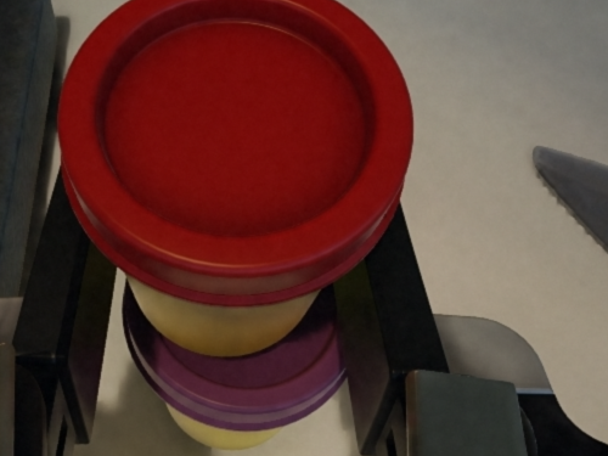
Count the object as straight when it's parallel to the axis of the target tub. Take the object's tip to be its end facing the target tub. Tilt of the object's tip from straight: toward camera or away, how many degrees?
Away, 7°

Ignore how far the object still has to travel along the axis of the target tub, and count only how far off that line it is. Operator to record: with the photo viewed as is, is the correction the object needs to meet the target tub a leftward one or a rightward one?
Rightward

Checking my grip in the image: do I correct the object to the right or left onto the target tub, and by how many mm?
Right, 5 mm

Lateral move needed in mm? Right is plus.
5 mm

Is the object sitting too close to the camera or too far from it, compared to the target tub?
Too far
